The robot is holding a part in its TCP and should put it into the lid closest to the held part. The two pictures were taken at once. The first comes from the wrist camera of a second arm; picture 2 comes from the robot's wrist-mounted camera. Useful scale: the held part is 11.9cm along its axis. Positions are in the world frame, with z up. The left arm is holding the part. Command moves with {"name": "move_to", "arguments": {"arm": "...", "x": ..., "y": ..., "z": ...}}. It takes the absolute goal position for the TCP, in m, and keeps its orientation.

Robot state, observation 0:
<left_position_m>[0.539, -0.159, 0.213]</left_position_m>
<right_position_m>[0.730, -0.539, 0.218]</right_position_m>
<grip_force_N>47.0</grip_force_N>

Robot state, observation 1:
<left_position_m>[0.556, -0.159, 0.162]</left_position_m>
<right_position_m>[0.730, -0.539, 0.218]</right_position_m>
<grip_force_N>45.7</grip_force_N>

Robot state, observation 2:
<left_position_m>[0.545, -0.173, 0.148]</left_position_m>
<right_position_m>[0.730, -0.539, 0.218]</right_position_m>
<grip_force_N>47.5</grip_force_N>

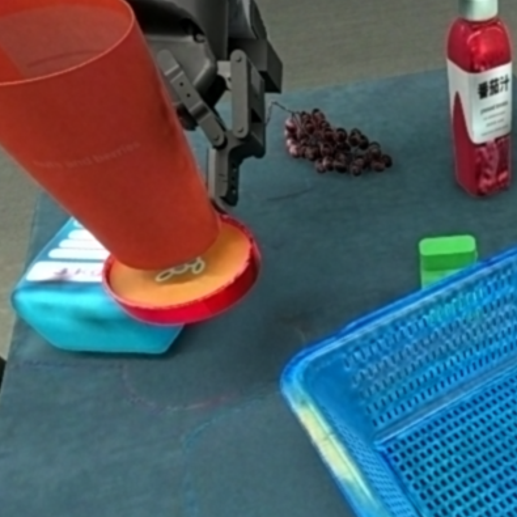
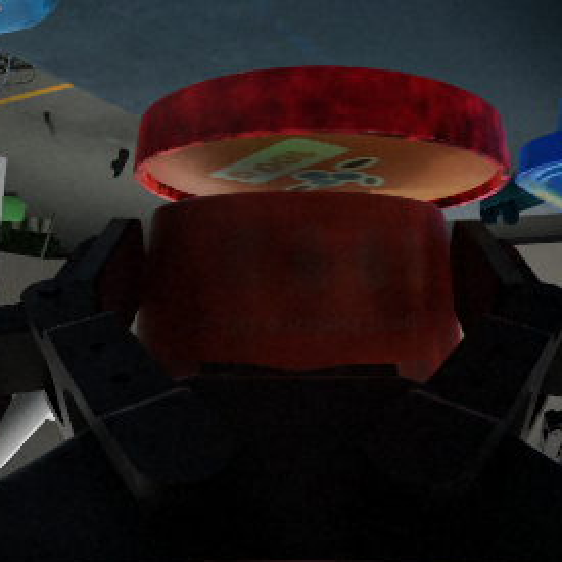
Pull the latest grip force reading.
47.5 N
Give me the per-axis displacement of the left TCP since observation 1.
[-0.011, -0.014, -0.014]
